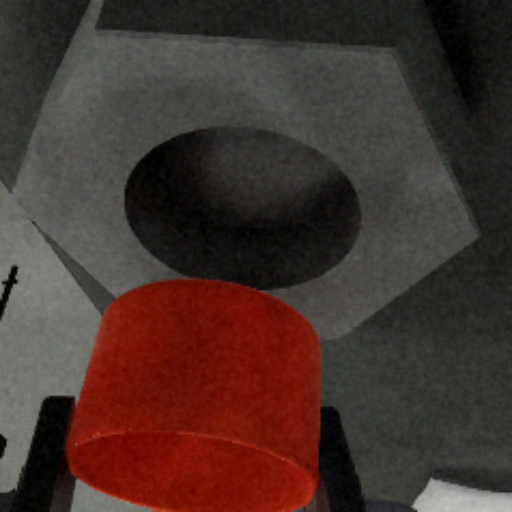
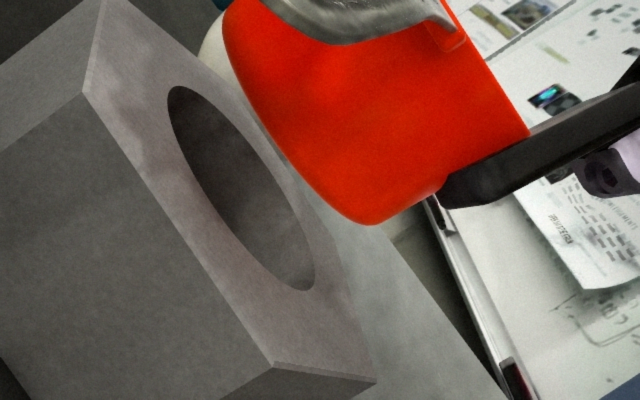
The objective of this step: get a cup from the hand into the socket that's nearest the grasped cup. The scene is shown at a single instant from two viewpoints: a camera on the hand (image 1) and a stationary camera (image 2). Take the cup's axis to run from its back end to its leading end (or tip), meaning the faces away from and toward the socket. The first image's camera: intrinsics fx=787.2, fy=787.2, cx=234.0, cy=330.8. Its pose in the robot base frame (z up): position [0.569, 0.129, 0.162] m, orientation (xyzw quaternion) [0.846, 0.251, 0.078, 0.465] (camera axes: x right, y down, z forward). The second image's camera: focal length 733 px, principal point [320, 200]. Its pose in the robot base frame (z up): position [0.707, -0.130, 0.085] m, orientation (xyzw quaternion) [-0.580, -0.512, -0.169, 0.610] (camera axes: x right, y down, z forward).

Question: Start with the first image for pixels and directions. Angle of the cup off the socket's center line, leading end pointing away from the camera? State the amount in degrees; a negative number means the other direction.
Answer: -4.5

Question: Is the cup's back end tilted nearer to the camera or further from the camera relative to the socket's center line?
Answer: further

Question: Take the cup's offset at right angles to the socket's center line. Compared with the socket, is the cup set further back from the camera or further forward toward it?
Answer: Further back
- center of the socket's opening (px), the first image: [241, 218]
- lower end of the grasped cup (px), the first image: [211, 333]
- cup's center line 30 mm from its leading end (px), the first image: [194, 456]
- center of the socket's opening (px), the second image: [246, 186]
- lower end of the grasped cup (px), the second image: [299, 121]
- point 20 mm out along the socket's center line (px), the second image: [319, 137]
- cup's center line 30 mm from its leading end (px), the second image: [428, 31]
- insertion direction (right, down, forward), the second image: [-0.82, 0.54, 0.20]
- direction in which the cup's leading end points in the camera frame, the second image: [-0.81, 0.53, 0.27]
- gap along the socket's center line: 21.0 mm
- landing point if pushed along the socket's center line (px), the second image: [214, 179]
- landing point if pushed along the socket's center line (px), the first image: [221, 263]

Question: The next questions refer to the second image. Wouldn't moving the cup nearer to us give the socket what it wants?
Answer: No

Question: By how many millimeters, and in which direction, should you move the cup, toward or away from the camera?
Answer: 16.8 mm away from the camera

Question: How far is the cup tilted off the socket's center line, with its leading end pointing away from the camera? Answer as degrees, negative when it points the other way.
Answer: 4.5

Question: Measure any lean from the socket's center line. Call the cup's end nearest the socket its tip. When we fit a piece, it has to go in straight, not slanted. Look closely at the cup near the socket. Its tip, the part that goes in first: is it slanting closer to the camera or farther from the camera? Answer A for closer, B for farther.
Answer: B
